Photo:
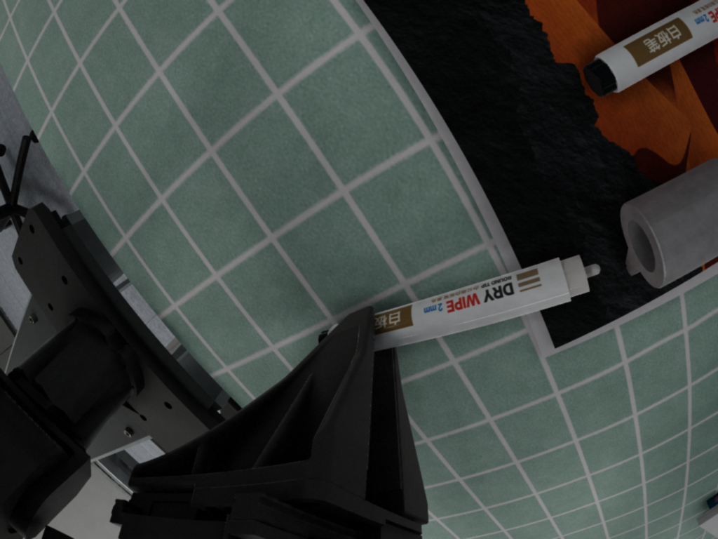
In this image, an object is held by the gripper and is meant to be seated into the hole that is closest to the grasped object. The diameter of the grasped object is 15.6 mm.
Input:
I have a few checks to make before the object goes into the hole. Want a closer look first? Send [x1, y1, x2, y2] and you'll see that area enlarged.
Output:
[448, 110, 718, 380]
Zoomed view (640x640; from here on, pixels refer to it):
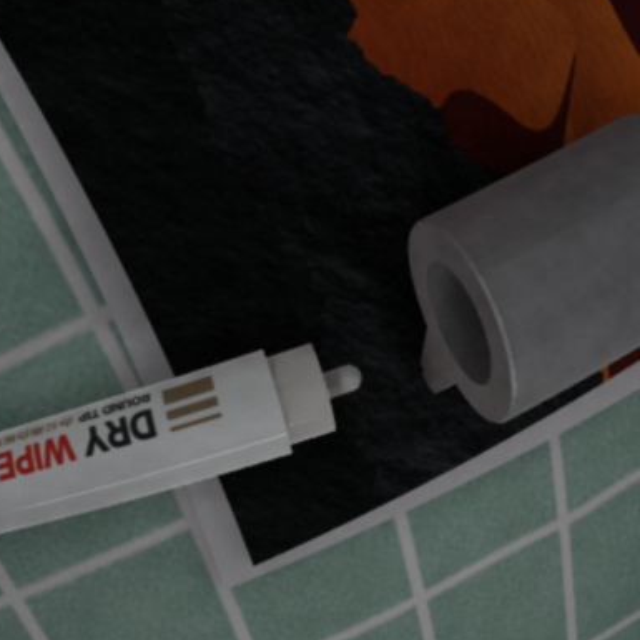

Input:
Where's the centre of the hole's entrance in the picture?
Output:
(458, 323)

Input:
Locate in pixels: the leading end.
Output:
(360, 374)

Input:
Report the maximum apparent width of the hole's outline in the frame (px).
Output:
134

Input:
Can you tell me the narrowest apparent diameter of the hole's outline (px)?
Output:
41

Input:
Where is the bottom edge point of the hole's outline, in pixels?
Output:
(483, 385)

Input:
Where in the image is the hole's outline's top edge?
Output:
(430, 262)

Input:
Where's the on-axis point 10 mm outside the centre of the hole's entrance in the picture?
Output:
(402, 351)

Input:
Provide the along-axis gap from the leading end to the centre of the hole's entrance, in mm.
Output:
17

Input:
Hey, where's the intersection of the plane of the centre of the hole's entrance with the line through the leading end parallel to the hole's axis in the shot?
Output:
(458, 325)

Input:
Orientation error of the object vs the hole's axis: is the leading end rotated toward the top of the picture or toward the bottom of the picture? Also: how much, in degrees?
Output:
7 deg down

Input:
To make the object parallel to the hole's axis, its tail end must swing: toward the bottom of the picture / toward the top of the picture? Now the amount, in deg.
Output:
7 deg down

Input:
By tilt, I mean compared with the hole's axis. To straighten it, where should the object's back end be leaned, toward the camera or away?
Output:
It should be leaned toward the camera.

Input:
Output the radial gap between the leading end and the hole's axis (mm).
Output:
0
